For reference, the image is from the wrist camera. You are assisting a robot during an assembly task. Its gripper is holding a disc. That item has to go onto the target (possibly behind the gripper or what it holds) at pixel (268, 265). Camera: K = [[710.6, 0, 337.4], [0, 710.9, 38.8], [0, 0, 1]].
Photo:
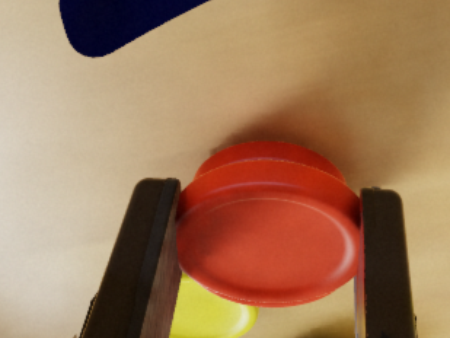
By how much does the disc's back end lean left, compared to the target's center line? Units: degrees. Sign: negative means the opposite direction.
0

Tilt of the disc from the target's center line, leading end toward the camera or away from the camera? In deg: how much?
0°

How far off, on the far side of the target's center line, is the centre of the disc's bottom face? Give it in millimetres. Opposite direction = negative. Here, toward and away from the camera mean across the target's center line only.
-19

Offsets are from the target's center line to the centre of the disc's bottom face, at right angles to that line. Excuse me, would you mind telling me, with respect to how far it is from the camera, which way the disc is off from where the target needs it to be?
Too near the camera
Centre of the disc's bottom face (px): [271, 221]
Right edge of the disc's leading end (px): [368, 227]
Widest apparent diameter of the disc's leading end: 196 px
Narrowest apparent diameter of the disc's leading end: 119 px
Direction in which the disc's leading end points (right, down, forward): [0.00, -0.64, 0.77]
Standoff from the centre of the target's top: 4 mm
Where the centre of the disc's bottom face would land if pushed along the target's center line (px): [273, 199]
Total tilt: 0°
